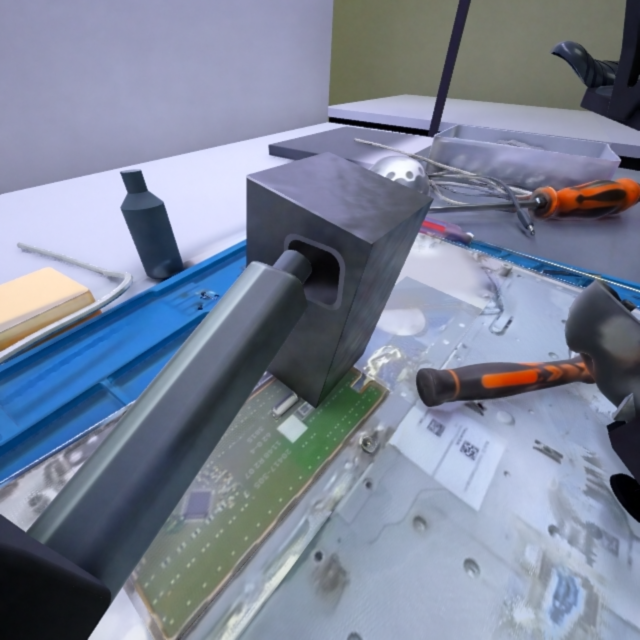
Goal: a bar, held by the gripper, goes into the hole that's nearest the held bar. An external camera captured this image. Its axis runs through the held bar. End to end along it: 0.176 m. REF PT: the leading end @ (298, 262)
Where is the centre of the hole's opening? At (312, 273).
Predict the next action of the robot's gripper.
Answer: Tilt the bar's tail end 18° up in the image and 9° closer to the camera, pivoting on its leading end. Shift the bar 5 mm down in the image. Then guide it straight in.
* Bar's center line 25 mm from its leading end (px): (248, 329)
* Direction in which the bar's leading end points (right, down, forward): [0.48, -0.77, 0.42]
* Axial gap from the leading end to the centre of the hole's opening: 3 mm
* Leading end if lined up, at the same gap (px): (306, 277)
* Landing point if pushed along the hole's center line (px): (304, 258)
